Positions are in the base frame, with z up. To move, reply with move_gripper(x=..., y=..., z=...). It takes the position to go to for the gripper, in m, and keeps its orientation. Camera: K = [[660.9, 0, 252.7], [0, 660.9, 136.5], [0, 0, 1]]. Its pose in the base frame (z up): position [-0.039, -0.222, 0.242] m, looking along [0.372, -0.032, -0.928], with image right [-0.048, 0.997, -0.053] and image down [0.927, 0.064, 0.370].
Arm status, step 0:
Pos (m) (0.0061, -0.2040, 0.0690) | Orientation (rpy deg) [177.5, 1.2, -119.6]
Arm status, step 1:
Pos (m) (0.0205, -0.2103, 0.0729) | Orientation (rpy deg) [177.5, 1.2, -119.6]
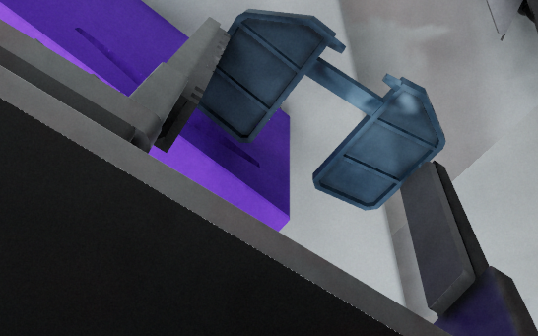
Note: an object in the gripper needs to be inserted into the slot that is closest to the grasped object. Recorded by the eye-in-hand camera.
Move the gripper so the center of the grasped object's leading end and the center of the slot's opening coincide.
move_gripper(x=0.0061, y=-0.2426, z=0.0703)
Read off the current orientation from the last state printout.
[177.5, 1.2, -119.6]
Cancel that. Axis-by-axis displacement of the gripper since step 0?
(0.0144, -0.0063, 0.0039)
